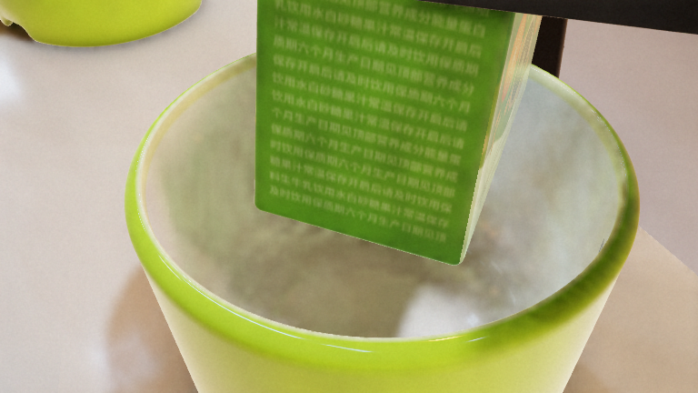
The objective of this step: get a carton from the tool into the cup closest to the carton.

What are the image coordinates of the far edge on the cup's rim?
[384, 33]

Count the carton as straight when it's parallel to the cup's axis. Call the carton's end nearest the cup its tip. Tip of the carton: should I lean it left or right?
Right.

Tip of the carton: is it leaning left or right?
Left.

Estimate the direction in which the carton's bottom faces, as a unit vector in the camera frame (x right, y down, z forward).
[-0.08, 0.76, 0.65]

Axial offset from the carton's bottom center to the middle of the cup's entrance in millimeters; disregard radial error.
4.1 mm

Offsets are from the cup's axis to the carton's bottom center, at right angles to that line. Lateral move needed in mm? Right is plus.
-4.4 mm

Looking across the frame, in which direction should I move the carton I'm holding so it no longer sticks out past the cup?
To the left.

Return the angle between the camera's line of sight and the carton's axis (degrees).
53°

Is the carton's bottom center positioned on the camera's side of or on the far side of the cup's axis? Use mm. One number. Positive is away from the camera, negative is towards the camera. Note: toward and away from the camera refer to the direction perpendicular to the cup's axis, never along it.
-1.1

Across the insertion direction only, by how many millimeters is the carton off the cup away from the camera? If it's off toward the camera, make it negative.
-1.1 mm

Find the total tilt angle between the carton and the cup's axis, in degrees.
5°
